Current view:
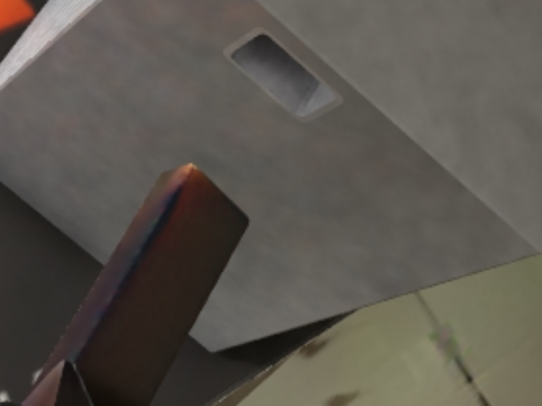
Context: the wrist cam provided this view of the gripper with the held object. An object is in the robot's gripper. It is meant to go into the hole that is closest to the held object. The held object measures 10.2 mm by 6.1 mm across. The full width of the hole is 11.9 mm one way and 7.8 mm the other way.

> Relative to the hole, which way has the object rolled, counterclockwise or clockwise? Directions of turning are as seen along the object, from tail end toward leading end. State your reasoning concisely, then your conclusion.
Across its leading end, its midline runs from [176, 164] to [237, 223]
Matched to the hole, that would run from [172, 166] to [241, 221]
So it's rolled about 9° clockwise
So: clockwise
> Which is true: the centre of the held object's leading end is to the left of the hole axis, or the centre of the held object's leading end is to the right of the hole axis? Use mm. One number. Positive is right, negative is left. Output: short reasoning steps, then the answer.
Leading end at [207, 194], hole at [282, 76]
Gap along the axis ≈ 18.8 mm
Pushed straight in, it lands at [279, 76]
Its miss has a component of 2.6 px left
Scale that way ≈ 8.53 px/mm
Offset = 2.6 / 8.53 = 0.3 mm
So: -0.3
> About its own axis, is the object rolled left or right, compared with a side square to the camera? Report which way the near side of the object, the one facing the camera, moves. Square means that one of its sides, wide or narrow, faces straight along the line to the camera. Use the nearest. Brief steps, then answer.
Across its leading end, its midline runs from [176, 164] to [237, 223]
Square to the camera, that would run from [167, 171] to [247, 217]
So it's rolled about 27° right
So: right
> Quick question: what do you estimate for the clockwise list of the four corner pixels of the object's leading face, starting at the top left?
[160, 169], [193, 159], [254, 219], [220, 227]
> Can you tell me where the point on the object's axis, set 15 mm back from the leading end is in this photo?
[145, 300]
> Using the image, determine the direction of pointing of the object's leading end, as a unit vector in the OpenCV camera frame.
[0.47, -0.75, 0.47]
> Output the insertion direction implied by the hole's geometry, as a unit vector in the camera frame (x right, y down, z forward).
[0.49, -0.73, 0.47]
